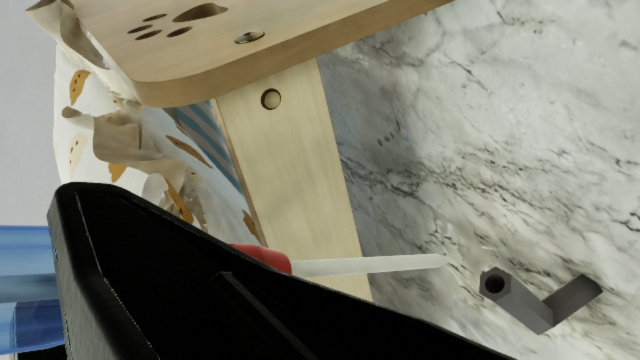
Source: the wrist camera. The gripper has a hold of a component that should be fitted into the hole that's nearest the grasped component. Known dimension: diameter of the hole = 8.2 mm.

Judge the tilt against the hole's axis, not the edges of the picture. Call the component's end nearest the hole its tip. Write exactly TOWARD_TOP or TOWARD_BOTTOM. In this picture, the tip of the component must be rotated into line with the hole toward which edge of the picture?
TOWARD_BOTTOM
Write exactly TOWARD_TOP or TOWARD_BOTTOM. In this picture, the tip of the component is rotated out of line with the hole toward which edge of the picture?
TOWARD_TOP
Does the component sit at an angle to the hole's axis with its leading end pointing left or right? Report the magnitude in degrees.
9° right
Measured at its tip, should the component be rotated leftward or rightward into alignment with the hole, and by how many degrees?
Leftward, 9°
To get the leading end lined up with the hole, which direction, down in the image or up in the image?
up
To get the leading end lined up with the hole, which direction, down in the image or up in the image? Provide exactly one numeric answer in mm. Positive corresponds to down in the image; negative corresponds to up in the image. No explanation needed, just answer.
-1.7
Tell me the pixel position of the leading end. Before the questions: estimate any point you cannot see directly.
[448, 259]
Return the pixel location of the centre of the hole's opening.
[494, 283]
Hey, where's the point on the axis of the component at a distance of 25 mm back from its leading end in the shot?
[409, 262]
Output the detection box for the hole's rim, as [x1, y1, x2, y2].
[485, 274, 504, 293]
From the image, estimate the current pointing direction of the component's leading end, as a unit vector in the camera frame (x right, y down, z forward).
[0.70, 0.07, 0.72]
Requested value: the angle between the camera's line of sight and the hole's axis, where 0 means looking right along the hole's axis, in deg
29
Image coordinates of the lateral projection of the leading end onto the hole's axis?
[456, 252]
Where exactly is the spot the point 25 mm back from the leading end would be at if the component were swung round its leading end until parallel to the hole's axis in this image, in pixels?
[414, 232]
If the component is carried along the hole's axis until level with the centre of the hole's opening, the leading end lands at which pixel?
[487, 289]
